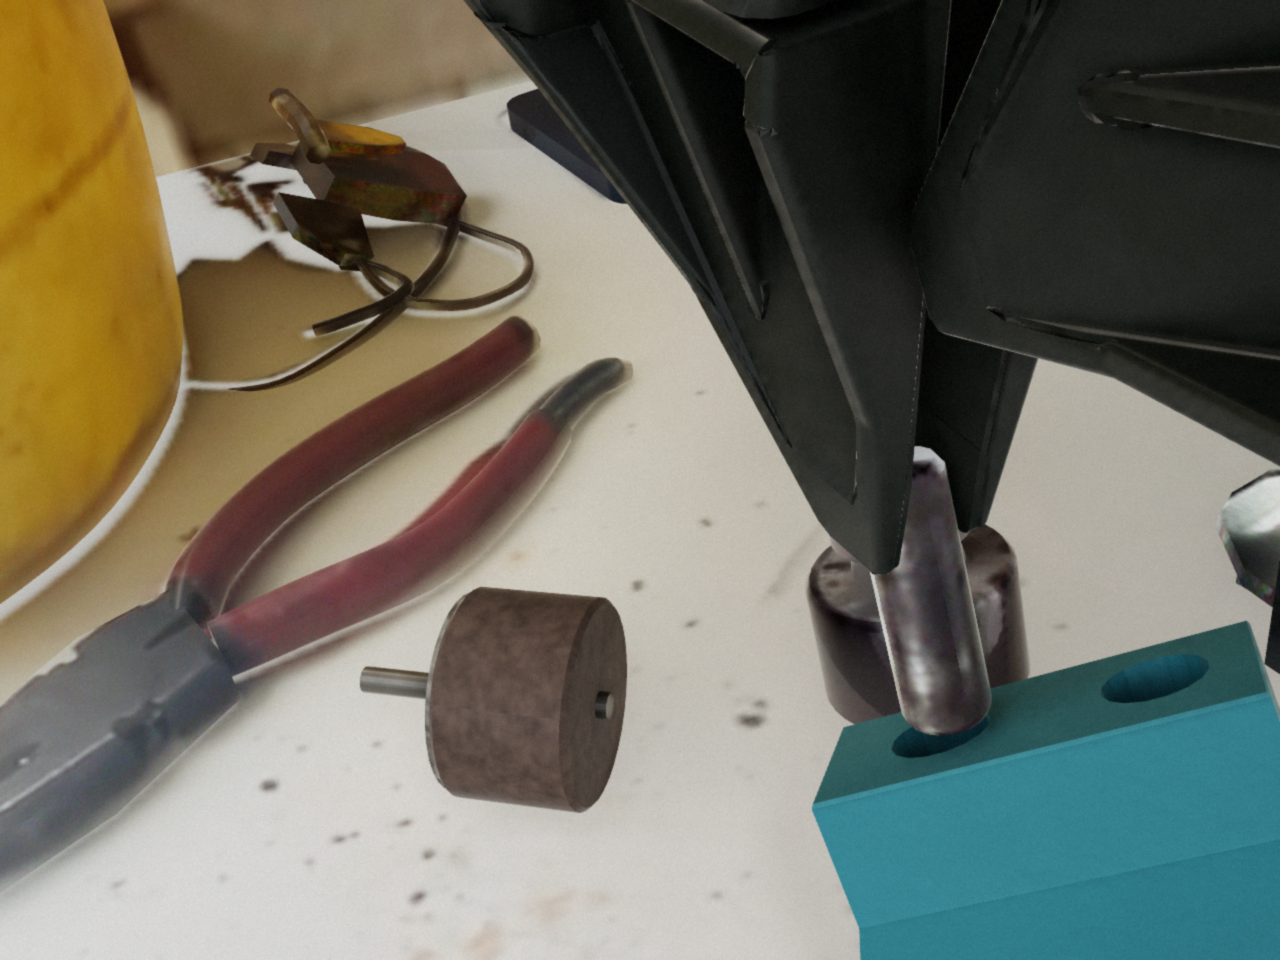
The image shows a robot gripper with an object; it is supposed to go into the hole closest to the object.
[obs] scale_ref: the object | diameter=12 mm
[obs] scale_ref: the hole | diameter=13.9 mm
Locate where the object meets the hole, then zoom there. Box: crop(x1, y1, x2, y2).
crop(720, 490, 1130, 900)
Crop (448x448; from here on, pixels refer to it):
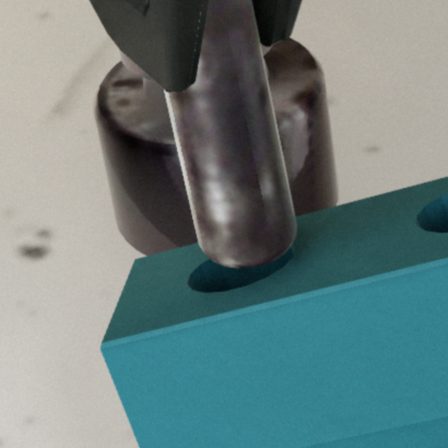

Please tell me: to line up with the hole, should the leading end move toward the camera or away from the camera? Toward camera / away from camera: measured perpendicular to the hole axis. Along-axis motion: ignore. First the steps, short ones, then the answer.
Leading end at (249, 245), hole at (240, 265)
Gap along the axis ≈ 2.6 mm
Pushed straight in, it lands at (257, 264)
Its miss has a component of 4.2 px toward the camera
Scale that way ≈ 2.88 px/mm
Offset = 4.2 / 2.88 = 1.5 mm
So: Away

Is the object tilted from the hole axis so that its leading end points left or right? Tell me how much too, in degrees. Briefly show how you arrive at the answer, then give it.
Leading end at (249, 245)
20 mm back along its center line: (219, 103)
If it were straight, that would be at (193, 98)
The difference has a component of 21.8 px right
At about 8.34 px/mm, that's 21.8 / 8.34 = 2.6 mm
Its back end leans asin(2.6 / 20) = 7° that way, so its leading end points left
So: Left, 7°

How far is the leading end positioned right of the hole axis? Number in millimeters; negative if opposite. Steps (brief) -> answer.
Leading end at (249, 245), hole at (240, 265)
Gap along the axis ≈ 2.6 mm
Pushed straight in, it lands at (257, 264)
Its miss has a component of 15.7 px right
Scale that way ≈ 8.09 px/mm
Offset = 15.7 / 8.09 = 1.9 mm
So: 1.9

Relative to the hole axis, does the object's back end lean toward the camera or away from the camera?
Toward

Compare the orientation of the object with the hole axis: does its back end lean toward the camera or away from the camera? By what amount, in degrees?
Toward, 12°

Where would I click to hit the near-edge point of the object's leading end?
(258, 270)

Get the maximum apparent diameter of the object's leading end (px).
100 px

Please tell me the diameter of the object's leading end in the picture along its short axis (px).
51 px

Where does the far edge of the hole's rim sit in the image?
(234, 247)

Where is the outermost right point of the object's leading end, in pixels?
(298, 234)

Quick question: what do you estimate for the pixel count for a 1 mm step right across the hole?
8.0

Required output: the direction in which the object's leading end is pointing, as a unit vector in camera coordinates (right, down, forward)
[0.25, 0.91, 0.34]

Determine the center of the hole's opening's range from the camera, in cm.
20.9 cm
